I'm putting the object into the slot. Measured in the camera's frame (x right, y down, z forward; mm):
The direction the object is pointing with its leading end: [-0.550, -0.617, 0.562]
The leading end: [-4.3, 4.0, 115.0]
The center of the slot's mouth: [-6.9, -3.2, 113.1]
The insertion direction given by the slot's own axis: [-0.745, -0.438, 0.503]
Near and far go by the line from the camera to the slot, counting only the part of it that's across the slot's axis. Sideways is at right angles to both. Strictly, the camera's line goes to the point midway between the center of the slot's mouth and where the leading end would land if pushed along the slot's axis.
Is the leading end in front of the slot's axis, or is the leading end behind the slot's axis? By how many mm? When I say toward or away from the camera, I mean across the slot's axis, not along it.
4.7 mm behind

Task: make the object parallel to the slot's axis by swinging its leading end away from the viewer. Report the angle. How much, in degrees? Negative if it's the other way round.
-5

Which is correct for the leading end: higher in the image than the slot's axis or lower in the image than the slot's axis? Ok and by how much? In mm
4.8 mm lower

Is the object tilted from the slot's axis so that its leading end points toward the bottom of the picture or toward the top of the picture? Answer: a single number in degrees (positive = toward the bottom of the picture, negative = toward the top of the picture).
-15
